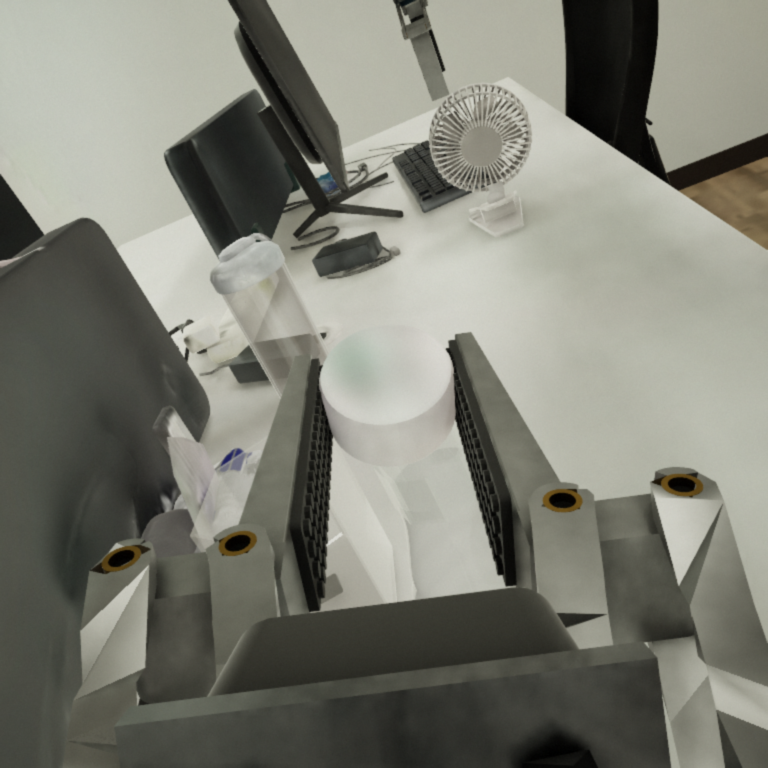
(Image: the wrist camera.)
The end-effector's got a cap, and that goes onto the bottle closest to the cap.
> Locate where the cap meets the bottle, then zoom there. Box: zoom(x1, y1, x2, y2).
zoom(250, 320, 510, 580)
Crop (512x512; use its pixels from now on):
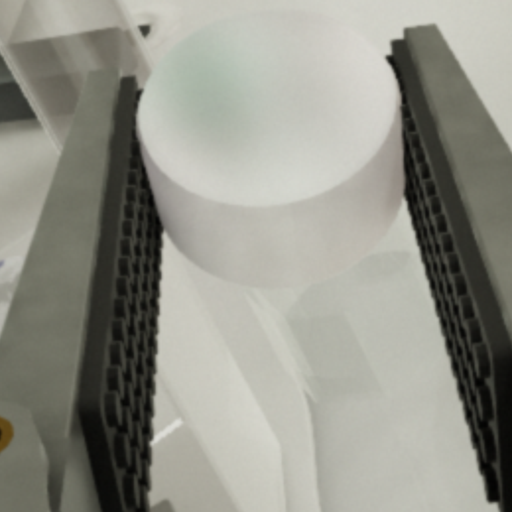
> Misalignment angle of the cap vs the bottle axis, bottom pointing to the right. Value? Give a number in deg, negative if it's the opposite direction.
-10.3
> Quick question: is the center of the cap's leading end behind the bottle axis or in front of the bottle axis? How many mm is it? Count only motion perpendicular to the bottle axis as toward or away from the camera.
1.1 mm behind
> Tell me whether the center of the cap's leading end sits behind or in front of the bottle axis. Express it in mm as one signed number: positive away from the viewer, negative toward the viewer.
1.1
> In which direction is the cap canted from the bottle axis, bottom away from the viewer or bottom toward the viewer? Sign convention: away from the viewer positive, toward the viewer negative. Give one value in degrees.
24.0
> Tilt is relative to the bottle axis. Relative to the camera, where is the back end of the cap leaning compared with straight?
Toward the camera
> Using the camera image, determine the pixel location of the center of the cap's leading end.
[280, 191]
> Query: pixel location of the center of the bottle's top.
[335, 253]
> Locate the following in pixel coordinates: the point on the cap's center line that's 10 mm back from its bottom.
[273, 144]
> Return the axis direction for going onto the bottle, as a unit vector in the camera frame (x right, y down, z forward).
[0.38, 0.81, 0.45]
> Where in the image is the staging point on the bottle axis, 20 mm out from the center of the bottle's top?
[280, 136]
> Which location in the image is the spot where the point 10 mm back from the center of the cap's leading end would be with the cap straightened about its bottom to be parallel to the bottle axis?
[252, 131]
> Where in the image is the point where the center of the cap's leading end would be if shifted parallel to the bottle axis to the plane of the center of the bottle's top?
[313, 258]
